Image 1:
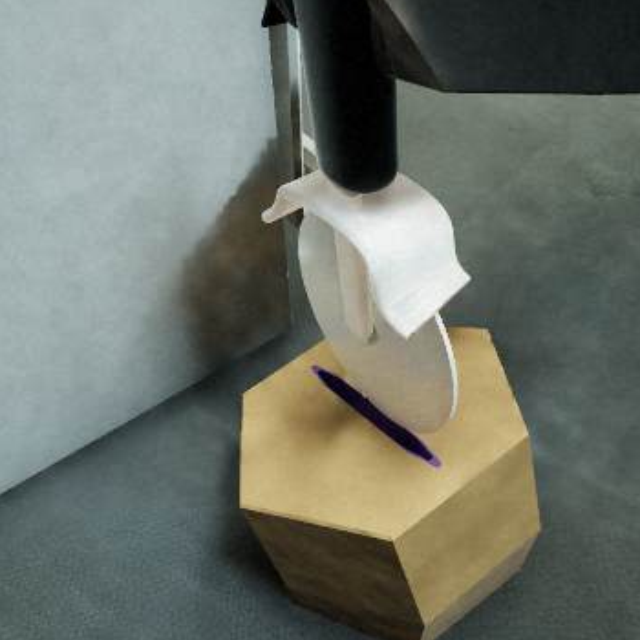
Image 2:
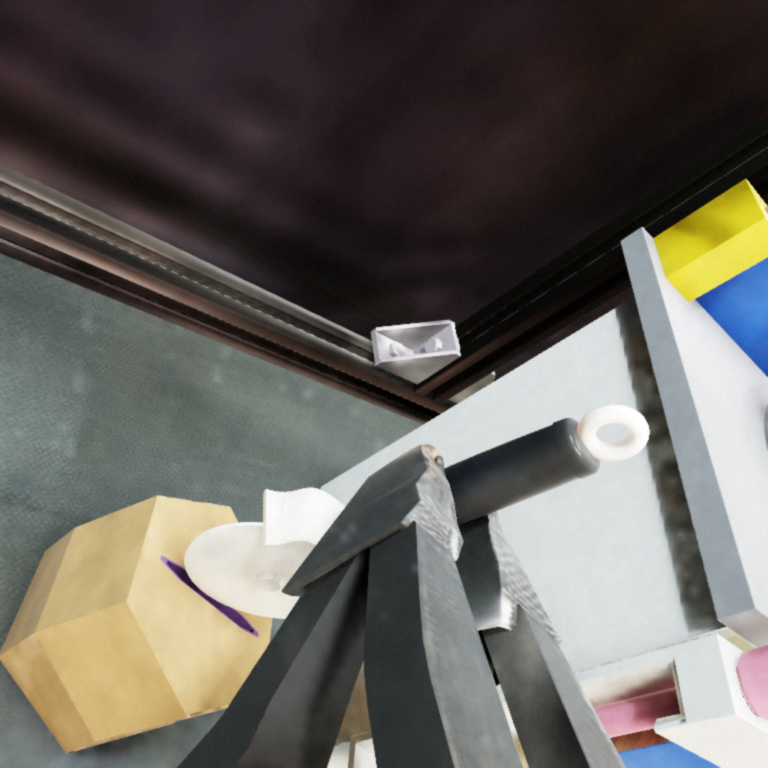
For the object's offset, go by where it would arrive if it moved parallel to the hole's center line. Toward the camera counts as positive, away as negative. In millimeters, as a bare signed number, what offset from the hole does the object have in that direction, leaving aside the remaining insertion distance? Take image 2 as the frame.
2
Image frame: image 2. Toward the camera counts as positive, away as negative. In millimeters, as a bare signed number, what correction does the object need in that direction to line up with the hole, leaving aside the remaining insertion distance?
-2
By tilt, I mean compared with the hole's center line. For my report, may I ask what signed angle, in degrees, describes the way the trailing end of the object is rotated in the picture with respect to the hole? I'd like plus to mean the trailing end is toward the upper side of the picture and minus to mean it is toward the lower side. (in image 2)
+2°
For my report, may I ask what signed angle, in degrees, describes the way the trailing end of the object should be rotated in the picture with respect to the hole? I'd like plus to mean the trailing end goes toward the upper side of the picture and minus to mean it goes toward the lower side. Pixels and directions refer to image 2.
-2°
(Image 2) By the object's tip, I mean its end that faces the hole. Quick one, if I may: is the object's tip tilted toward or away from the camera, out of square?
Away
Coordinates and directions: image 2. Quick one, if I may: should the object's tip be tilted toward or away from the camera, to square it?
Toward
